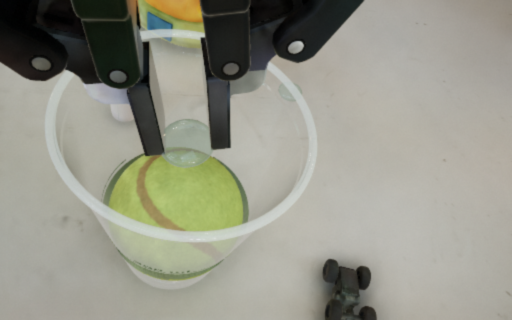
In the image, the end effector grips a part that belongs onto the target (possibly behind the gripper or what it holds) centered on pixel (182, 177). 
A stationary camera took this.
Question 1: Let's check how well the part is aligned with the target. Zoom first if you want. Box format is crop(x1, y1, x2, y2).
crop(120, 120, 240, 240)
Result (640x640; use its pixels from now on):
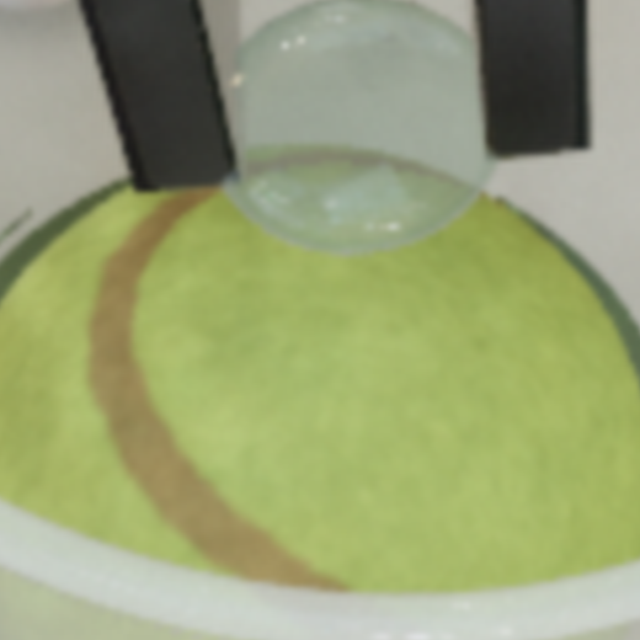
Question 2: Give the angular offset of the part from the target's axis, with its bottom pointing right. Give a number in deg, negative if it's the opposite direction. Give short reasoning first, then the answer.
Bottom at (361, 145)
10 mm back along its center line: (348, 61)
If it were straight, that would be at (374, 57)
The difference has a component of 25.3 px left
At about 15.07 px/mm, that's 25.3 / 15.07 = 1.7 mm
Its tail end leans asin(1.7 / 10) = 10° that way, so its bottom points right
Answer: +10
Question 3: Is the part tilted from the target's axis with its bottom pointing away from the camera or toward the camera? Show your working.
Bottom at (361, 145)
10 mm back along its center line: (348, 61)
If it were straight, that would be at (374, 57)
The difference has a component of 6.7 px toward the camera
At about 11.54 px/mm, that's 6.7 / 11.54 = 0.6 mm
Its tail end leans asin(0.6 / 10) = 3° that way, so its bottom points away from the camera
Answer: Away
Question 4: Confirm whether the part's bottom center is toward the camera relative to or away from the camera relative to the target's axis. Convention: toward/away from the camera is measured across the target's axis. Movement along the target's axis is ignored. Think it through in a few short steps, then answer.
Bottom at (361, 145), target at (333, 305)
Gap along the axis ≈ 26.5 mm
Pushed straight on, it lands at (332, 341)
Its miss has a component of 36.5 px toward the camera
Scale that way ≈ 10.49 px/mm
Offset = 36.5 / 10.49 = 3.5 mm
Answer: Toward
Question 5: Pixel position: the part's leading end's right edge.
(502, 152)
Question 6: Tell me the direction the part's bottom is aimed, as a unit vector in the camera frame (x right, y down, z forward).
[-0.05, 0.54, 0.84]
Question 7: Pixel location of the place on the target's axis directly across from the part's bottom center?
(362, 106)
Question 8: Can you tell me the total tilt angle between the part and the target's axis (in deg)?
10
